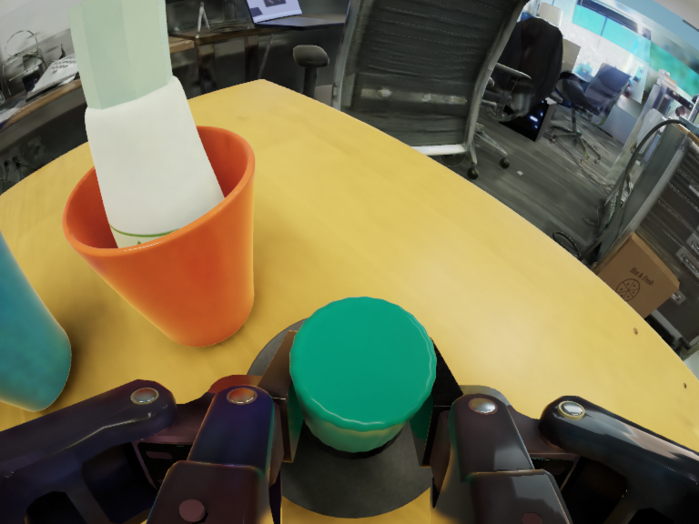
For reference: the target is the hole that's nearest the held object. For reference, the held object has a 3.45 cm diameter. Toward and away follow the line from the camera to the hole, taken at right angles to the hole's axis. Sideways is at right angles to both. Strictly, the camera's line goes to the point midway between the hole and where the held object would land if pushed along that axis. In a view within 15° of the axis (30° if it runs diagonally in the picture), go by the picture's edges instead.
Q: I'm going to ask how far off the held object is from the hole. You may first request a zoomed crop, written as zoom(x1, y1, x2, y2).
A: zoom(220, 324, 420, 524)
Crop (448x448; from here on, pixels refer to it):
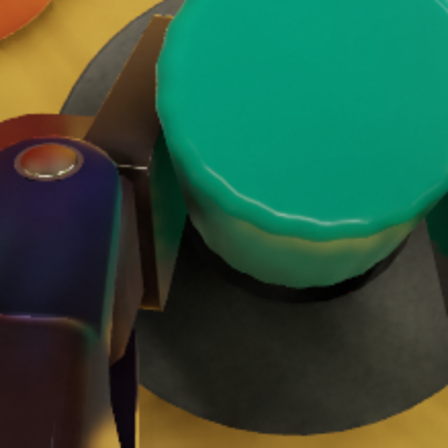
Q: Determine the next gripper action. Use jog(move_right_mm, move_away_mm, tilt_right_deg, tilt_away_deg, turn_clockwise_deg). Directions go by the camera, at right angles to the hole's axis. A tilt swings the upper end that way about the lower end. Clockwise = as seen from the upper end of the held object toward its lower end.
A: jog(0.3, -0.3, 3, 0, 0)
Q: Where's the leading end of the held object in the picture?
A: [301, 174]
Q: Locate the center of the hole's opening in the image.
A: [299, 184]
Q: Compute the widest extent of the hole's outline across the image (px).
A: 246
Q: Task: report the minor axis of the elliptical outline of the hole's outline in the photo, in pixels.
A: 229
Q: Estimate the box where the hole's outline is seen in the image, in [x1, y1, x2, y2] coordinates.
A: [174, 73, 420, 304]
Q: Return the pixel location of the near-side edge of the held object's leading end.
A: [250, 277]
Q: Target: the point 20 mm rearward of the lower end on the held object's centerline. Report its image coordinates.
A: [311, 130]
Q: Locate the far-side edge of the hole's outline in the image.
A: [346, 84]
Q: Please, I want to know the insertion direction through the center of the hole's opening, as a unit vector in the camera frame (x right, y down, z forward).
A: [-0.10, 0.65, 0.76]
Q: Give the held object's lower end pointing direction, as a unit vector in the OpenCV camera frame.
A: [-0.04, 0.66, 0.75]
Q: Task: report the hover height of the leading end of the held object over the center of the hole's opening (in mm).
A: 4.5
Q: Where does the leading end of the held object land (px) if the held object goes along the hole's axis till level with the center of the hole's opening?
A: [298, 181]
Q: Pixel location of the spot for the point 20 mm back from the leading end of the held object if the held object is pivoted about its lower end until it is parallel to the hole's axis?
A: [320, 133]
